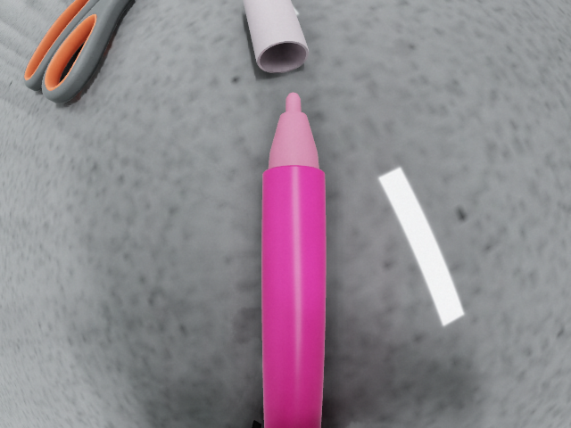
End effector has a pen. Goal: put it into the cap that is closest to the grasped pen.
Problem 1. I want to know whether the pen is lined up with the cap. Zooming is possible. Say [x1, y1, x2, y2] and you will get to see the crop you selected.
[210, 0, 440, 230]
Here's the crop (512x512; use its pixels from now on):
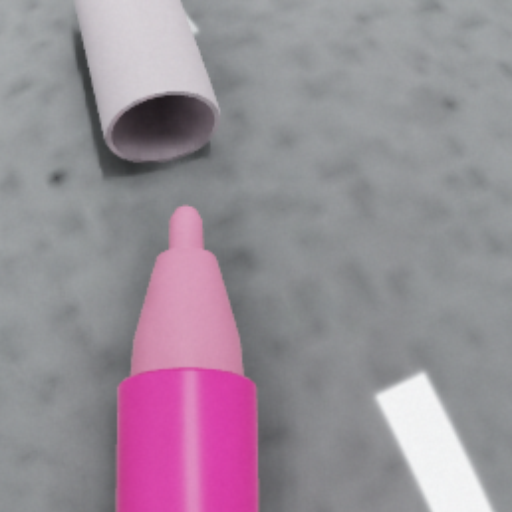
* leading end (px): [185, 211]
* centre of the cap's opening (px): [163, 129]
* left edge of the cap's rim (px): [112, 143]
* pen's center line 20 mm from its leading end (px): [187, 363]
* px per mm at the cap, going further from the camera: 4.3
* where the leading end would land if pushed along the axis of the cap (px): [161, 121]
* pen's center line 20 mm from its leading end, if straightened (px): [223, 359]

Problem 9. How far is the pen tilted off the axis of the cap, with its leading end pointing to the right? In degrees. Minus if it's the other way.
12

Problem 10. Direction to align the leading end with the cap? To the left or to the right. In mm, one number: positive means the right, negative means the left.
0.0

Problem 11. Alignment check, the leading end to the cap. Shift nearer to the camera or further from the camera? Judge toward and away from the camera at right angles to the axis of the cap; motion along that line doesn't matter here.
further

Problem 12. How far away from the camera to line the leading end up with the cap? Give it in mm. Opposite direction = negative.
1.9
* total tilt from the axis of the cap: 12 degrees
